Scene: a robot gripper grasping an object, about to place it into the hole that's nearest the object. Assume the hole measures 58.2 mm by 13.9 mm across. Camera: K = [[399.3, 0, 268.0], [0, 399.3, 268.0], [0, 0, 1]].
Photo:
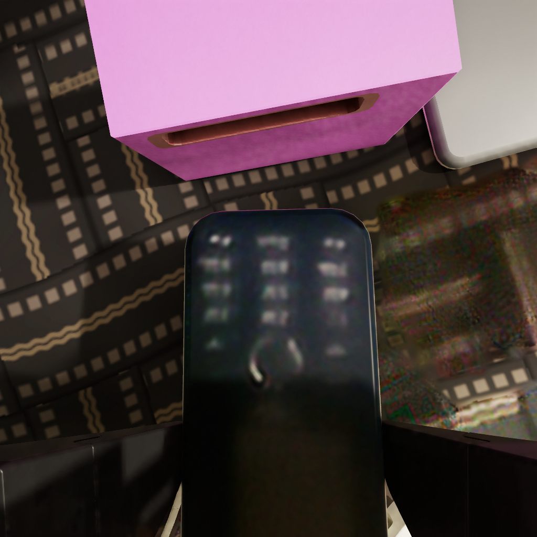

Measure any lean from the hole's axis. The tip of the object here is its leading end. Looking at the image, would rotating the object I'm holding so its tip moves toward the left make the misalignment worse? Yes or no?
No
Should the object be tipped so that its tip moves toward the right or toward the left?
Its tip should move toward the left.
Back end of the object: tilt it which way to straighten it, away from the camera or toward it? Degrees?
Away from the camera, 13°
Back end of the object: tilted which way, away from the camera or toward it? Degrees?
Toward the camera, 13°
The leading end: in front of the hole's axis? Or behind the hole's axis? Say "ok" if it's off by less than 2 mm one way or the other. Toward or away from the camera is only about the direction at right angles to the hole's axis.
Behind
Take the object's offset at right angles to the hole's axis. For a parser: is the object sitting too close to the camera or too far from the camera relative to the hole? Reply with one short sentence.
It is too far from the camera.
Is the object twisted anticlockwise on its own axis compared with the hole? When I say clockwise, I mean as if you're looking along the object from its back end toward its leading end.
No
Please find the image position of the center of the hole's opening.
[262, 122]
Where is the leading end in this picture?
[276, 212]
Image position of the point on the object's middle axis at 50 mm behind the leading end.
[280, 373]
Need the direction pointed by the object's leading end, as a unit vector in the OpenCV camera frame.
[-0.02, -0.99, 0.15]
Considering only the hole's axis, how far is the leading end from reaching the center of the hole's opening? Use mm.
25.7 mm
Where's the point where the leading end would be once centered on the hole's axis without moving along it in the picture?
[277, 210]
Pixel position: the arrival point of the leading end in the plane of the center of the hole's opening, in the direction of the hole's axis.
[263, 131]
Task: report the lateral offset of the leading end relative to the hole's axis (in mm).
9.6 mm
